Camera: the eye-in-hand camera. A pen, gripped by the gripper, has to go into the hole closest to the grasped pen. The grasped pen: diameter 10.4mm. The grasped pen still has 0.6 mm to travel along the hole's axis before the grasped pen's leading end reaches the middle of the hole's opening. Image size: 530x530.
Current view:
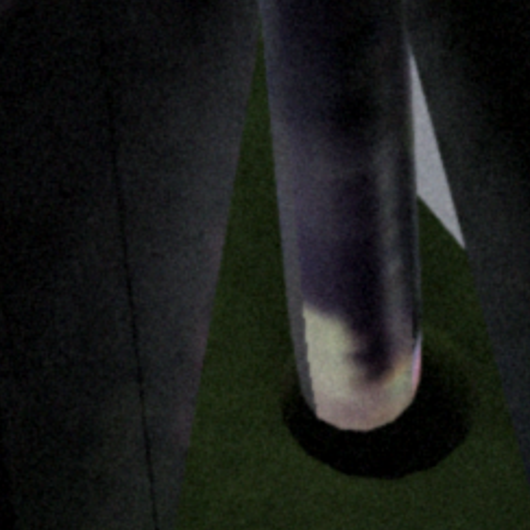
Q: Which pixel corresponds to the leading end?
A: (359, 383)
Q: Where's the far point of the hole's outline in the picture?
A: (383, 309)
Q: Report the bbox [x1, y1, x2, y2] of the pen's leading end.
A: [300, 331, 419, 437]
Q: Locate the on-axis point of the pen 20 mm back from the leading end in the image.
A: (350, 247)
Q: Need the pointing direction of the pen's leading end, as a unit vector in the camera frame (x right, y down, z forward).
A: [0.02, 0.71, 0.71]
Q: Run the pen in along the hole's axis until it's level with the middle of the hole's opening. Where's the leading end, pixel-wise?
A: (359, 387)
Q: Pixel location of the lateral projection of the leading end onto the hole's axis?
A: (379, 388)
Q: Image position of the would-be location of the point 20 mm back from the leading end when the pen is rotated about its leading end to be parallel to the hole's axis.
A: (368, 219)
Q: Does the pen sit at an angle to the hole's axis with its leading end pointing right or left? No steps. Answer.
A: right
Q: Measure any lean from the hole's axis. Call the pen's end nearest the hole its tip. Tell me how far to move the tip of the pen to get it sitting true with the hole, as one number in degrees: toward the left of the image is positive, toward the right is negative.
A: 3.3°
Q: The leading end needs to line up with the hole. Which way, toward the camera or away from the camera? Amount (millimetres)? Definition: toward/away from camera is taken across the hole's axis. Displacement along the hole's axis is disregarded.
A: 0.3 mm toward
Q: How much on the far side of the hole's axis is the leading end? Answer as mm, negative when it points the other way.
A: 0.3
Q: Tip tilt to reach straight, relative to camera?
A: 7.3° toward the camera.
